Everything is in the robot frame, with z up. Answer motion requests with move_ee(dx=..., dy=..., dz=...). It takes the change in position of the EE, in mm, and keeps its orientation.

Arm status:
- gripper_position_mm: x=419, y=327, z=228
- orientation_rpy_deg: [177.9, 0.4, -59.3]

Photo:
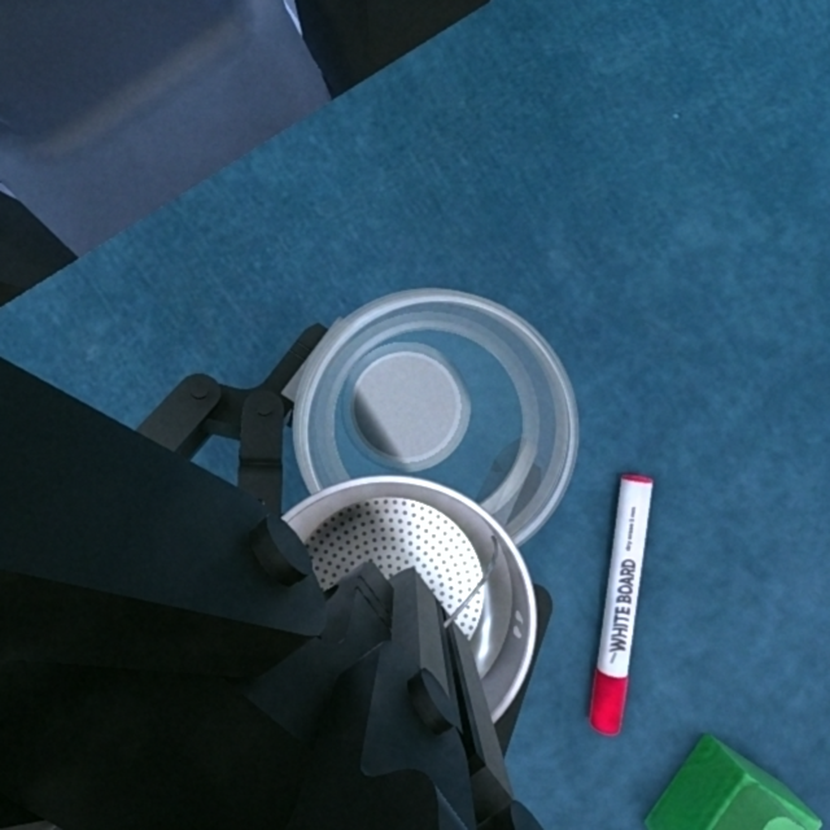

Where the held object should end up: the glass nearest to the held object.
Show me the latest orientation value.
[177.9, 0.4, -59.3]
